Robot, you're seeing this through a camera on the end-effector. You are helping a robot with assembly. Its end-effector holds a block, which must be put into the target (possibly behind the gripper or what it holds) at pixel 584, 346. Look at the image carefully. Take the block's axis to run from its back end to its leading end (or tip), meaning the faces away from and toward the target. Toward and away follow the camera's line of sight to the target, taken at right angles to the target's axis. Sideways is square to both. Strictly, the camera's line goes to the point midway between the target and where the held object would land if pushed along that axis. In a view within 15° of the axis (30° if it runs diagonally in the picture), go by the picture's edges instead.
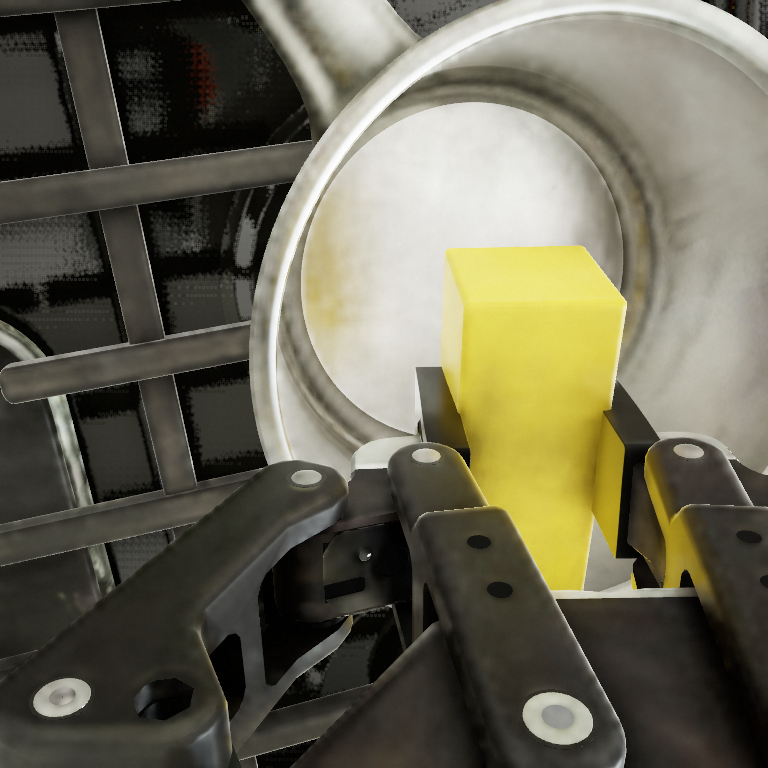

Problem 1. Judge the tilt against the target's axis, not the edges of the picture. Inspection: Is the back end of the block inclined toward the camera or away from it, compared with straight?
The back end is inclined 3° toward the camera.

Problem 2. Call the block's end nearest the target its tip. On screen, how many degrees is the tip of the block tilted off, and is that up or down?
14°, up

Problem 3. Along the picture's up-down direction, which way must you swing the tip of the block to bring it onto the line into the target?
Downward

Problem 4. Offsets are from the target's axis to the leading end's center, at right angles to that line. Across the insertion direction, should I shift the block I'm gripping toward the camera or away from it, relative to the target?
I should shift it away from the camera.

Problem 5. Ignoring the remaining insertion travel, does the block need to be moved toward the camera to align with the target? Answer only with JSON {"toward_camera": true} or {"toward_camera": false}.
{"toward_camera": false}

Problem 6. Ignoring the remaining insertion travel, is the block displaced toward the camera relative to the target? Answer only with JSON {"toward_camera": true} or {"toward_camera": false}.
{"toward_camera": true}

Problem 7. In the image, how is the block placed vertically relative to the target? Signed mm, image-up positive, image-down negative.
-23.5 mm
